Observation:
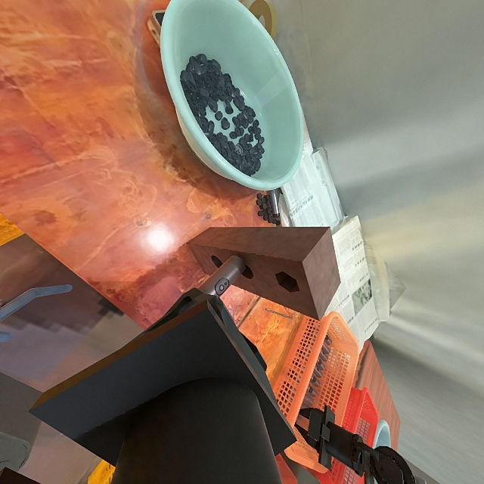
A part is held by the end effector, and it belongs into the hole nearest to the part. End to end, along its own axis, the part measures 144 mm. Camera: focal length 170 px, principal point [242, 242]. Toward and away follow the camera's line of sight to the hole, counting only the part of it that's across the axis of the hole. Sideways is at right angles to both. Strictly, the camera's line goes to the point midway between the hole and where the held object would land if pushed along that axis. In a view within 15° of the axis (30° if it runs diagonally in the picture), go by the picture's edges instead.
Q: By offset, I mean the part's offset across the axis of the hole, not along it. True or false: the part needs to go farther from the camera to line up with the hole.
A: True

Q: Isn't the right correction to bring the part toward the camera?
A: No

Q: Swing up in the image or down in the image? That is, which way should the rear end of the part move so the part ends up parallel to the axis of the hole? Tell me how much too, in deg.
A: 3° up

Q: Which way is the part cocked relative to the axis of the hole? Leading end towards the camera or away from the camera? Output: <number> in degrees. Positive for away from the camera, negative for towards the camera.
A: 6

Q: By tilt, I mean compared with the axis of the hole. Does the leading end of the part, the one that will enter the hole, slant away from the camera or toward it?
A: away

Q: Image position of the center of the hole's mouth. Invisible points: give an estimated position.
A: [244, 270]

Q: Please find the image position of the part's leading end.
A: [238, 263]

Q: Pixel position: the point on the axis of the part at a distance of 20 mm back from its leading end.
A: [227, 273]

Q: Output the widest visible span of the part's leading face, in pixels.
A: 19

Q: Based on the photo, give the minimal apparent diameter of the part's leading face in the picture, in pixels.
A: 10

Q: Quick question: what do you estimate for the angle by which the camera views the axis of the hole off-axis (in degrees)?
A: 64

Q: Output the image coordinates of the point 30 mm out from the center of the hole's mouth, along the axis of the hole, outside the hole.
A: [227, 286]

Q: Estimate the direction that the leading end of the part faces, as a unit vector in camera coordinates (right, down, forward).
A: [0.58, -0.53, 0.62]

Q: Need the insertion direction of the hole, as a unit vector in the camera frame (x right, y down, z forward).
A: [0.66, -0.54, 0.53]

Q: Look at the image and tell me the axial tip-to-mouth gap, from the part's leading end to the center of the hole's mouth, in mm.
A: 5

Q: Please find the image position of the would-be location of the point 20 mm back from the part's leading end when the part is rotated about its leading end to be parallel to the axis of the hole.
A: [226, 273]

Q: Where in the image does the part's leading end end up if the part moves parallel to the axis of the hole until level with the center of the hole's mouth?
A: [240, 260]
